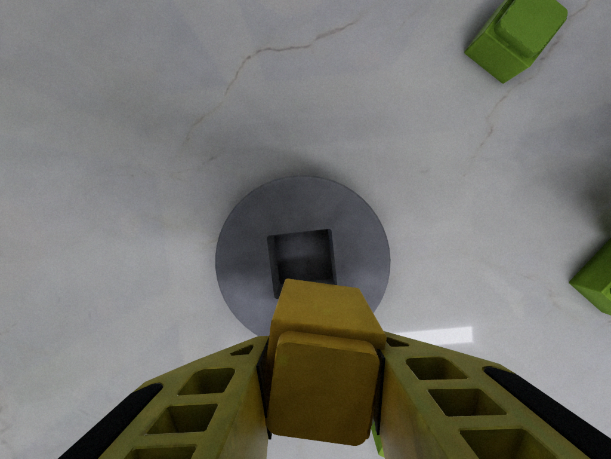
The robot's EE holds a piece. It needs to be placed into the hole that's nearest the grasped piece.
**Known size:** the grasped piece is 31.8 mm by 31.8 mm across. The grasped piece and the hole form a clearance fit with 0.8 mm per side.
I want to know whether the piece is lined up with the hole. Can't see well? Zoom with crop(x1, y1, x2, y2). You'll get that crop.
crop(180, 150, 420, 390)
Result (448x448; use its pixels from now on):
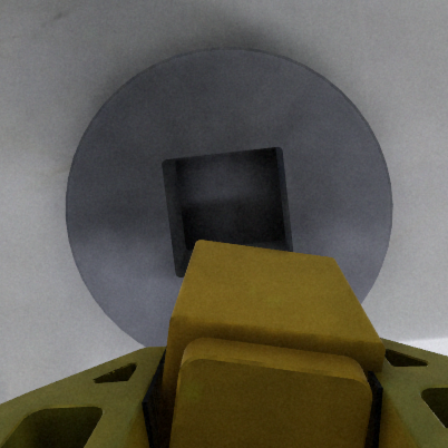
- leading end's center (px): (256, 315)
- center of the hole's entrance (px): (228, 213)
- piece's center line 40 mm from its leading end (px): (264, 439)
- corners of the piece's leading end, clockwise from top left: (196, 238), (336, 257), (315, 390), (179, 371)
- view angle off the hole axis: 12 degrees
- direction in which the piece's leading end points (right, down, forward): [0.02, -0.10, 0.99]
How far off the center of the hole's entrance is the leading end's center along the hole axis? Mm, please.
Can't tell exactly from nearly end-on: roughly 23 to 37 mm. A look from the side would settle it.
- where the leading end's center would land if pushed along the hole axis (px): (253, 277)
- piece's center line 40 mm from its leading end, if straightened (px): (266, 433)
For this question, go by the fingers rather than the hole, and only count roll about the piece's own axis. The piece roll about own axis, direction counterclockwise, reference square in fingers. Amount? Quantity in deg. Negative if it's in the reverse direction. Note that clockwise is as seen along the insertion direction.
-10
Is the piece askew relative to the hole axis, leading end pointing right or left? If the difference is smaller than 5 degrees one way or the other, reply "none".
none
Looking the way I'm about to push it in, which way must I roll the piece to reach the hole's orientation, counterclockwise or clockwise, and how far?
Counterclockwise, 14°.
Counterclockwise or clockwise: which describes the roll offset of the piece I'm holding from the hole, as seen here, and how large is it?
Clockwise, 14°.
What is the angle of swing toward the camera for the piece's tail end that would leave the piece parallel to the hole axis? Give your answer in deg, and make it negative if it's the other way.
1
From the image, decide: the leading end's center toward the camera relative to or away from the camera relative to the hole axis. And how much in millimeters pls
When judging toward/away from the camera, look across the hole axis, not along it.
away, 18.3 mm
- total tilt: 1 degree
